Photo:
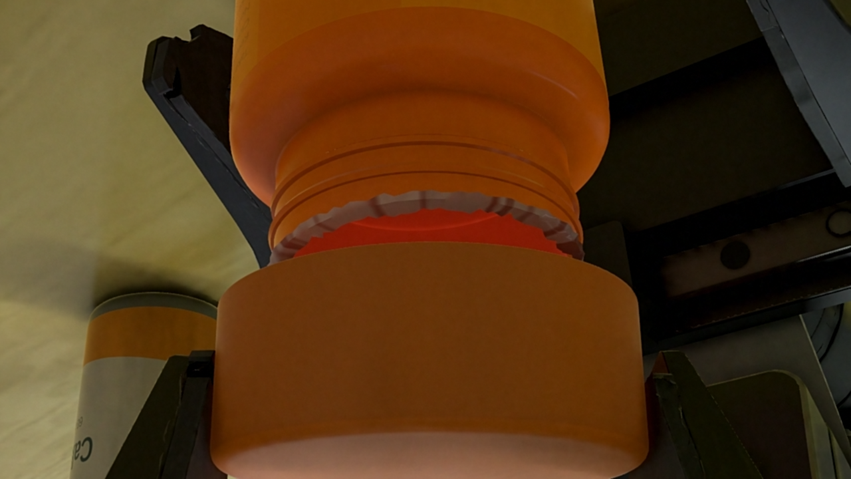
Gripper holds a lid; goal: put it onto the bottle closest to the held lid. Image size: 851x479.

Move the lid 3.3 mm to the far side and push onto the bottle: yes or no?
No. Tilt the lid's back end 2 degrees right and 6 degrees to the near side, pivoting on its leading end. Then make that move, and slide it straight on.
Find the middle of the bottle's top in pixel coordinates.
(428,276)
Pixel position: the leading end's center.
(427,315)
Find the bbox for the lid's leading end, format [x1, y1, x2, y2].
[218, 239, 637, 367]
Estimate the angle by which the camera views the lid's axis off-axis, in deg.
73 degrees
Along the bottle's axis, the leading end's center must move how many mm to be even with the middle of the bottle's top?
6.9 mm
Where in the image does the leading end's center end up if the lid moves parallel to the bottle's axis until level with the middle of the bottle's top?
(425,265)
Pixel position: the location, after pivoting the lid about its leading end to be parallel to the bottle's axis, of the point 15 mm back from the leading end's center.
(433,435)
